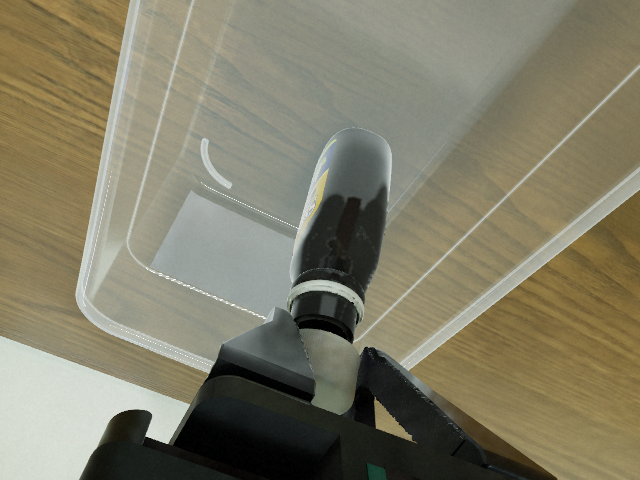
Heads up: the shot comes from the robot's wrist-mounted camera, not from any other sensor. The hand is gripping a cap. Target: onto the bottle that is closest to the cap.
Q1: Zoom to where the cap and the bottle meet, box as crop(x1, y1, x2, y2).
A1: crop(250, 270, 410, 430)
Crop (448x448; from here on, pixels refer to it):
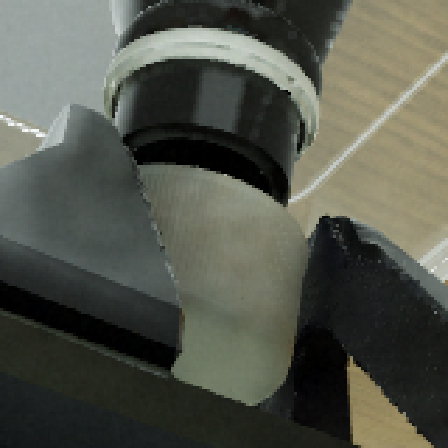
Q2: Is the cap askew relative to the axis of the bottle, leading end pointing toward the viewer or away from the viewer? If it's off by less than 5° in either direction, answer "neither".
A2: neither
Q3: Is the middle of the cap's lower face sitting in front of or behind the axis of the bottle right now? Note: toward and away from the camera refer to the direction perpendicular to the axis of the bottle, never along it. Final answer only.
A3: In front
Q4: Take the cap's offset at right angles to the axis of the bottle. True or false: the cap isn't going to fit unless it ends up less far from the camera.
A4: False
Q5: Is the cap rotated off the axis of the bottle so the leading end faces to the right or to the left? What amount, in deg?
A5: Right, 0.9°
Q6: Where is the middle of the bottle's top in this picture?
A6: [195, 186]
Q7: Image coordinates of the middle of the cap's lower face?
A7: [187, 237]
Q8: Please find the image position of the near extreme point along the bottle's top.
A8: [206, 128]
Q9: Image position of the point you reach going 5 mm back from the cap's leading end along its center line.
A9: [180, 272]
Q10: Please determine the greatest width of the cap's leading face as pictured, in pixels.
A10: 243 px
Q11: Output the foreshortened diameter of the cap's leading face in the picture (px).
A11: 136 px
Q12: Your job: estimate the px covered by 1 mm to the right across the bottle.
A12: 7.8
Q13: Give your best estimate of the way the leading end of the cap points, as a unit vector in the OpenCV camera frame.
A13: [0.16, -0.68, 0.72]
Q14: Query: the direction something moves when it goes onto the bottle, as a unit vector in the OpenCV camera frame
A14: [0.15, -0.68, 0.71]
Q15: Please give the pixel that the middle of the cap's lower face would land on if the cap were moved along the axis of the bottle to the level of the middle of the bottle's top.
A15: [199, 173]
